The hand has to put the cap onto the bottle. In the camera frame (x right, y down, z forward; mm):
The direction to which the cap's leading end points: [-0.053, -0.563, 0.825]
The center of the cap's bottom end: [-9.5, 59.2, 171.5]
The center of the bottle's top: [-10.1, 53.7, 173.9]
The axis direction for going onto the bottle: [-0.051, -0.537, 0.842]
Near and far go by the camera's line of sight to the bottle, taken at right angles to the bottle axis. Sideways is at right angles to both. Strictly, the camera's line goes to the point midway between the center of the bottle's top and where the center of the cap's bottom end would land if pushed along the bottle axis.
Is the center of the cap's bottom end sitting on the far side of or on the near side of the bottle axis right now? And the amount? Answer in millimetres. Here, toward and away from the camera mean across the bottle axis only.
3.4 mm to the far side

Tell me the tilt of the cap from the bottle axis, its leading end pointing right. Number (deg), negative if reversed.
-0.2

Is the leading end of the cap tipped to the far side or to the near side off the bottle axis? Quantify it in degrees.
1.8° to the near side
